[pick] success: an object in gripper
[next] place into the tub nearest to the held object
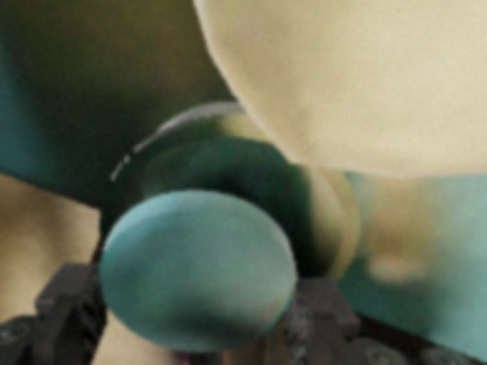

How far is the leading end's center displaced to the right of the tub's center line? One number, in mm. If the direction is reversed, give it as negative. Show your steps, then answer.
Leading end at [197, 263], tub at [224, 242]
Gap along the axis ≈ 17.3 mm
Pushed straight in, it lands at [200, 221]
Its miss has a component of 24.7 px to the left
Scale that way ≈ 3.61 px/mm
Offset = 24.7 / 3.61 = 6.8 mm
=> -6.8

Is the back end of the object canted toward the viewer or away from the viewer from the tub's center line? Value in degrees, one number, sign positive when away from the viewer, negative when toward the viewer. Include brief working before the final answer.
If it were straight, the object would be seen about 41° from end-on
It's seen about 43° from end-on
Its back end leans 43 - 41 = 2° away from the viewer, so its leading end points toward the viewer
=> 2

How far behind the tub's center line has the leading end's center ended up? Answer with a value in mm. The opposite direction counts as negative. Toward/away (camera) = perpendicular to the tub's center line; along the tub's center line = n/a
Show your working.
Leading end at [197, 263], tub at [224, 242]
Gap along the axis ≈ 17.3 mm
Pushed straight in, it lands at [200, 221]
Its miss has a component of 20.5 px toward the viewer
Scale that way ≈ 2.88 px/mm
Offset = 20.5 / 2.88 = 7.1 mm
=> -7.1
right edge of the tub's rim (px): [341, 247]
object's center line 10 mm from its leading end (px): [195, 294]
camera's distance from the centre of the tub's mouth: 11.7 cm
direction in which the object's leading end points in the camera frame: [0.07, -0.62, 0.78]
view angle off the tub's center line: 38°
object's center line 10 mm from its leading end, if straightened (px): [194, 293]
